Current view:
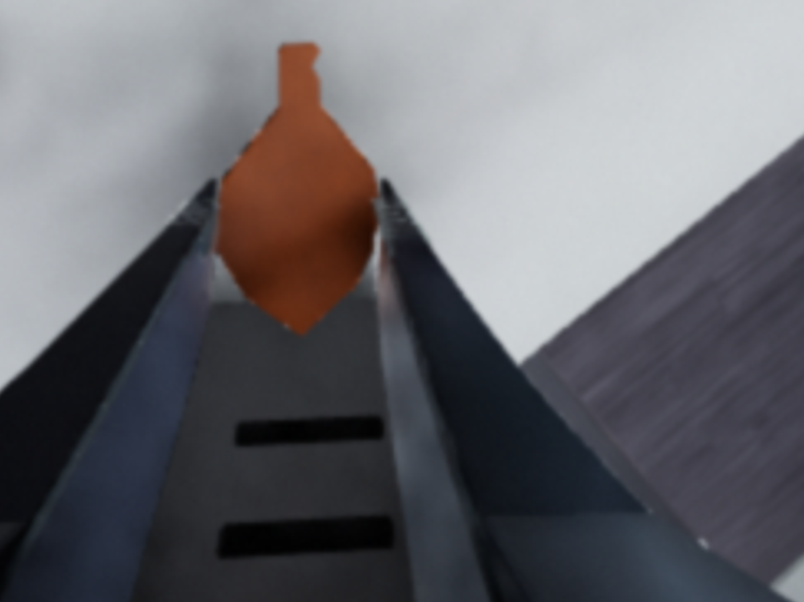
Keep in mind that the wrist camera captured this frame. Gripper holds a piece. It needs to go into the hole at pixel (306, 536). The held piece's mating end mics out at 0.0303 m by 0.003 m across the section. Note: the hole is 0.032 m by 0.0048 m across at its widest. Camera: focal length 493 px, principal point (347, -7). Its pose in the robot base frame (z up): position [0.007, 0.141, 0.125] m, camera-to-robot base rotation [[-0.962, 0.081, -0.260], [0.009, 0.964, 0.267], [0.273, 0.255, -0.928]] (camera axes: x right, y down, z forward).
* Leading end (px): (301, 331)
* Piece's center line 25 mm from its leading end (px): (299, 207)
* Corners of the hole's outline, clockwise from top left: (220, 524), (392, 514), (395, 548), (215, 559)
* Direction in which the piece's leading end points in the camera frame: [0.01, 1.00, 0.02]

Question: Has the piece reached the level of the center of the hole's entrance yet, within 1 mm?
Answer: No
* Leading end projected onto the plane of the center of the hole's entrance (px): (305, 434)

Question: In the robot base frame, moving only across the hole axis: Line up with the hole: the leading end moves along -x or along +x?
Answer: +x

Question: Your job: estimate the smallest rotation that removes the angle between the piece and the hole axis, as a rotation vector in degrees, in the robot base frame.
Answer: [-14, 0, 4]

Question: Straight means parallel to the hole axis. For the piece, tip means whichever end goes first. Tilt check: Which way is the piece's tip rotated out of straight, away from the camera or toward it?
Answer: The tip is rotated 14° toward the camera.

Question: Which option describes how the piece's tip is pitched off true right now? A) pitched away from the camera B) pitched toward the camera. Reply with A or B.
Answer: B

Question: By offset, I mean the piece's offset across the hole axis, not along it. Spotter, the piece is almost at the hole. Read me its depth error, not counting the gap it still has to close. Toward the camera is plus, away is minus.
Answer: -16.5 mm

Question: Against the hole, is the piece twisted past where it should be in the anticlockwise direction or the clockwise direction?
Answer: anticlockwise

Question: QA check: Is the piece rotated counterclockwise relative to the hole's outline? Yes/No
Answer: Yes

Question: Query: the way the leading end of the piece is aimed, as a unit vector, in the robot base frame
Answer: [0.07, 0.97, 0.24]

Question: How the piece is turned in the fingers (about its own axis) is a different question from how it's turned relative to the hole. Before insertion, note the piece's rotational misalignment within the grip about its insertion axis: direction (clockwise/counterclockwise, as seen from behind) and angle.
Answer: Counterclockwise, 7°

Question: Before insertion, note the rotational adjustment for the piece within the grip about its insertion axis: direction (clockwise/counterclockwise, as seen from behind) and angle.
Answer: Clockwise, 7°
